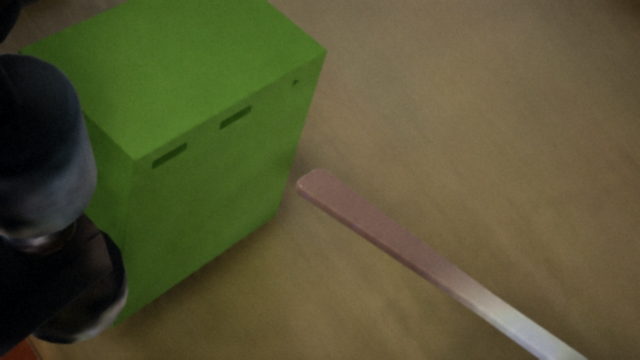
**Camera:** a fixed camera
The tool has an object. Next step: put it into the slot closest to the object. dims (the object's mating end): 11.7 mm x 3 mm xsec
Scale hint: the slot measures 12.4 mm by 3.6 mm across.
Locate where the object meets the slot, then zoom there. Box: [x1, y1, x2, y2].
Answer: [180, 40, 430, 290]
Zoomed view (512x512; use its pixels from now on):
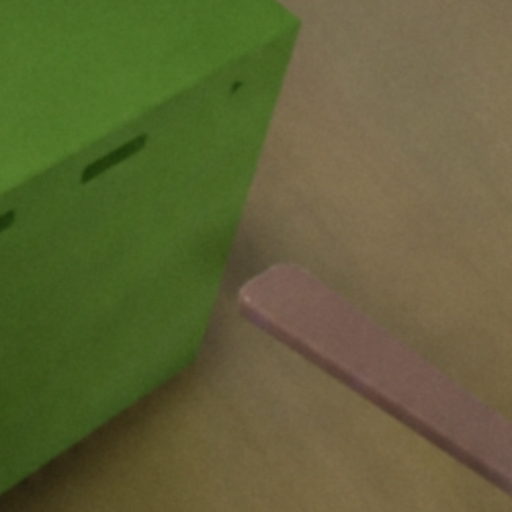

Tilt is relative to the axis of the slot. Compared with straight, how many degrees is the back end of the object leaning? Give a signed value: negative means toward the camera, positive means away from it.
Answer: -4°

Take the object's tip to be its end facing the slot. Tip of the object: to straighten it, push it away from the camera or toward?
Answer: Toward

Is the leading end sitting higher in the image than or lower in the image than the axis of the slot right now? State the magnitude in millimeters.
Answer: higher, 0.4 mm

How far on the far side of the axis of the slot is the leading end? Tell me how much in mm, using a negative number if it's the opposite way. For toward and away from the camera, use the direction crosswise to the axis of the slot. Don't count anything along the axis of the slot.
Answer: -3.3

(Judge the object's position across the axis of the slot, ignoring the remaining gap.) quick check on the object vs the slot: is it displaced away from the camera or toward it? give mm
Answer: toward the camera, 3.3 mm

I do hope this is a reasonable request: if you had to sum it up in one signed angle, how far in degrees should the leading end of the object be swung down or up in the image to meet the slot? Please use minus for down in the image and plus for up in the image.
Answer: +6°

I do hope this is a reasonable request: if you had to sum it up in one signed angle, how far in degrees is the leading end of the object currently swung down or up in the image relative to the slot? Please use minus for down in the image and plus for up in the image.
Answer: -6°

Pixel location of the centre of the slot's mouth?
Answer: (114, 158)

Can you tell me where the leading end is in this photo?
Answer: (257, 281)

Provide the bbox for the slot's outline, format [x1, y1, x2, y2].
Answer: [80, 132, 146, 183]

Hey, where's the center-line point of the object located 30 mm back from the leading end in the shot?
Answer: (435, 407)

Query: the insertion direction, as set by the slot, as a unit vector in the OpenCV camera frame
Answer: [-0.71, -0.63, 0.32]

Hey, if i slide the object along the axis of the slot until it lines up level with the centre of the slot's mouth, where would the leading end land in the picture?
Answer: (108, 148)
